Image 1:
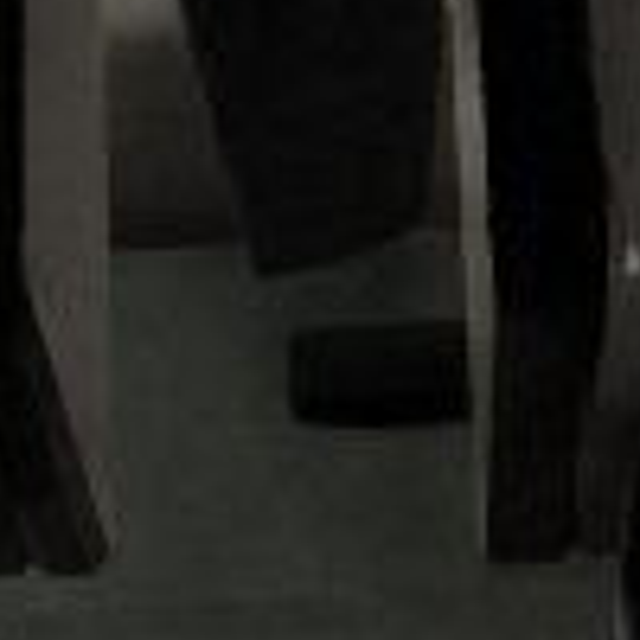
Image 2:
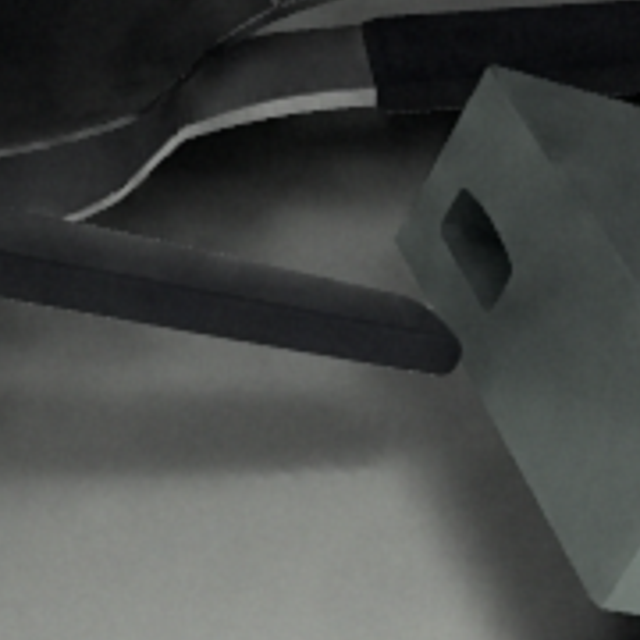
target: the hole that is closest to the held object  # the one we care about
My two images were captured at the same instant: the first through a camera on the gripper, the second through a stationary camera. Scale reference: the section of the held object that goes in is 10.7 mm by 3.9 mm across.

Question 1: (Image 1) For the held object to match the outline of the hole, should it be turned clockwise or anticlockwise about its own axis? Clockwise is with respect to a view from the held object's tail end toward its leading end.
Clockwise
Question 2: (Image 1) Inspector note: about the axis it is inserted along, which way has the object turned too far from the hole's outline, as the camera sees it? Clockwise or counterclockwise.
counterclockwise
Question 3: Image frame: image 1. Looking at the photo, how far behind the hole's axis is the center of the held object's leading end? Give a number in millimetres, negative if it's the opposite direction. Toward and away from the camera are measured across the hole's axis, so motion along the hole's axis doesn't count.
+7
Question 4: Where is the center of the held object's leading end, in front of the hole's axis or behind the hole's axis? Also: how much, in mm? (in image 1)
Behind, 7 mm
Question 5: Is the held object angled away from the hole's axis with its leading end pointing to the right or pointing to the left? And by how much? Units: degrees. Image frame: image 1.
0°
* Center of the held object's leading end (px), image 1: (336, 234)
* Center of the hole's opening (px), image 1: (403, 374)
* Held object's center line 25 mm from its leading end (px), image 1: (320, 51)
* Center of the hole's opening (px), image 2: (476, 246)
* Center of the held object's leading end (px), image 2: (440, 337)
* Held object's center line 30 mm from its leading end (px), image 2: (96, 265)
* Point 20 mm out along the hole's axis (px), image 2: (255, 193)
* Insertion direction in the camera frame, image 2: [0.85, 0.16, 0.50]
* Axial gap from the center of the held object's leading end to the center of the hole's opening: 1 mm
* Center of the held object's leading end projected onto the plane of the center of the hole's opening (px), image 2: (450, 339)
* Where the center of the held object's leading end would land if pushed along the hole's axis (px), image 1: (336, 239)
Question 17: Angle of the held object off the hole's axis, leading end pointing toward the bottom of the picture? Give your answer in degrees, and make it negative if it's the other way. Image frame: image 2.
0
